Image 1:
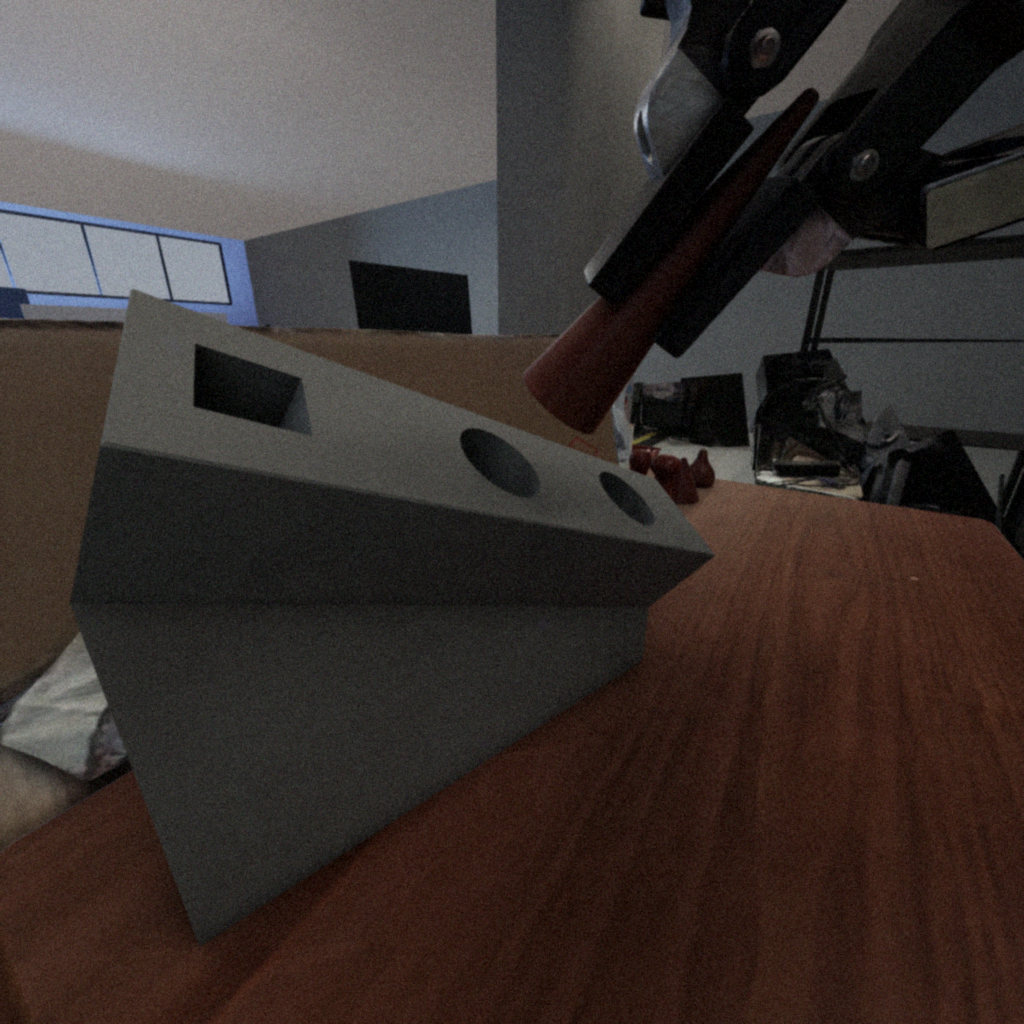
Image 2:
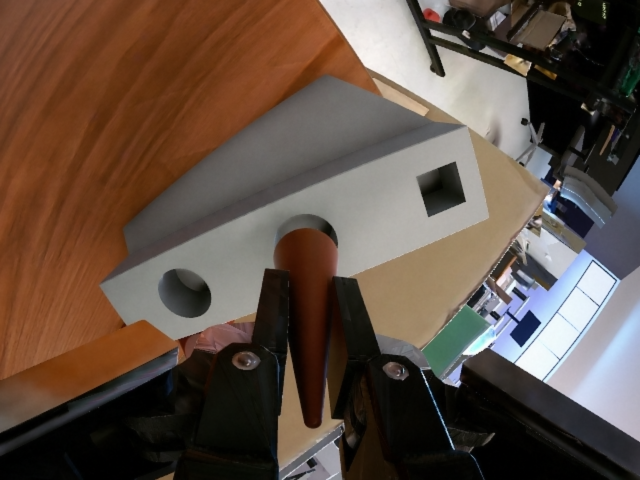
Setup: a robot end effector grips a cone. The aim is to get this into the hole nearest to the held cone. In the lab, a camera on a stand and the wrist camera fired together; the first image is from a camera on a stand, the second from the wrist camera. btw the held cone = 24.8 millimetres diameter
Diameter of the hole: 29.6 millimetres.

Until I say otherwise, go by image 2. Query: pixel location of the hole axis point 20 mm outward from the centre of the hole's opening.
(306, 263)
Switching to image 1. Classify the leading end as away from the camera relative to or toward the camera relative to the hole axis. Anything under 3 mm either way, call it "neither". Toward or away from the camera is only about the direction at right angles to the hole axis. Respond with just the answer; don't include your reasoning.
Toward
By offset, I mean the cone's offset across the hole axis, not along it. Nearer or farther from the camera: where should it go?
farther
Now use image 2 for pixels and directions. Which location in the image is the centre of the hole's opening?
(305, 244)
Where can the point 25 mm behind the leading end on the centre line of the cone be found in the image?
(307, 291)
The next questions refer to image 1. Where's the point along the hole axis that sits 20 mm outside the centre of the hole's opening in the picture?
(541, 411)
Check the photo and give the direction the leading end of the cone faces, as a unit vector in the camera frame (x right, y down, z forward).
[-0.58, 0.65, 0.50]
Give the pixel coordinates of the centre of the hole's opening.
(501, 461)
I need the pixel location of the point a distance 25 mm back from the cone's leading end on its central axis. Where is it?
(624, 323)
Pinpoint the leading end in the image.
(559, 402)
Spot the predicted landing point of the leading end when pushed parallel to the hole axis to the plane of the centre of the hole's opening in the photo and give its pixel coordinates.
(503, 471)
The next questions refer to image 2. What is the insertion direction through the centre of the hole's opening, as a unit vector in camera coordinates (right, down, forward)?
[-0.05, -0.37, 0.93]
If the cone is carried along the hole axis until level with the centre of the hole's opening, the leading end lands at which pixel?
(305, 233)
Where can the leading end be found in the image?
(306, 258)
